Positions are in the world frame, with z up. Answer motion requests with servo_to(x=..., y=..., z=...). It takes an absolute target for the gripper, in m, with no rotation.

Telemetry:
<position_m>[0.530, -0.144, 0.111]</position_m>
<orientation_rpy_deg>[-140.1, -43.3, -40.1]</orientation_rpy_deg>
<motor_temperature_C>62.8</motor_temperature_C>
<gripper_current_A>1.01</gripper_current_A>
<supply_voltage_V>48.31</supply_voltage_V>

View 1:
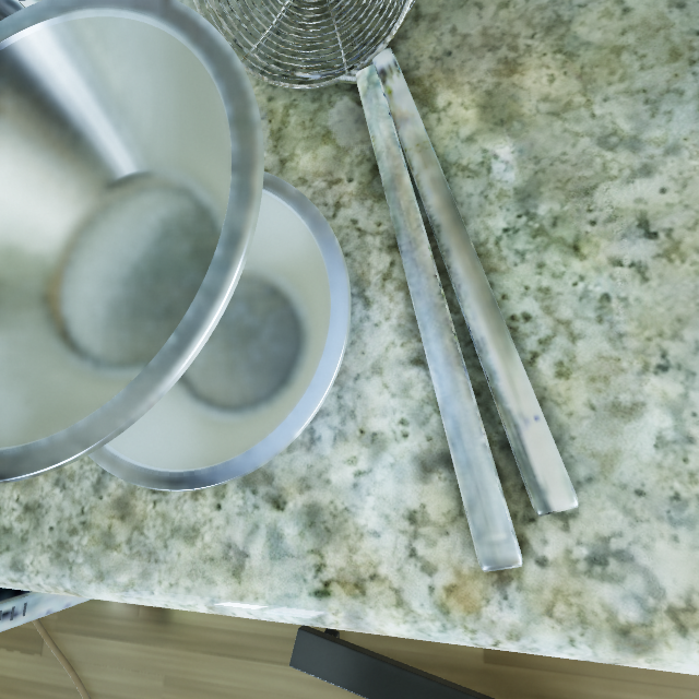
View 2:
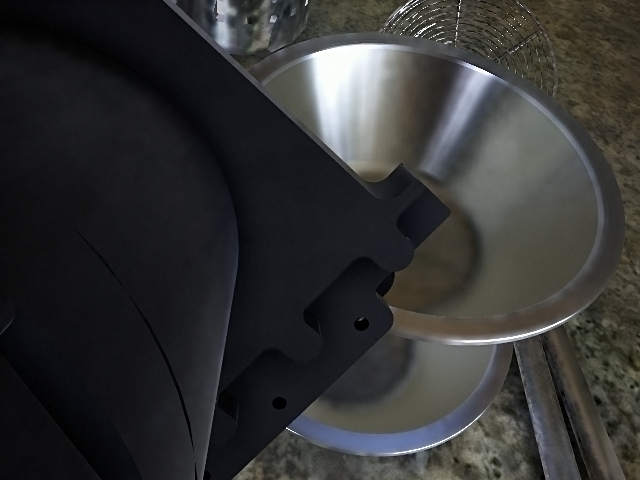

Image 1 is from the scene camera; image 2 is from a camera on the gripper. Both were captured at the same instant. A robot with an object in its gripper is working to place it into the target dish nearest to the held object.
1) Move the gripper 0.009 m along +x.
servo_to(x=0.539, y=-0.144, z=0.111)
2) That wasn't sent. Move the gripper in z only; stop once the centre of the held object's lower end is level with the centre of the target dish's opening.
servo_to(x=0.530, y=-0.144, z=0.079)
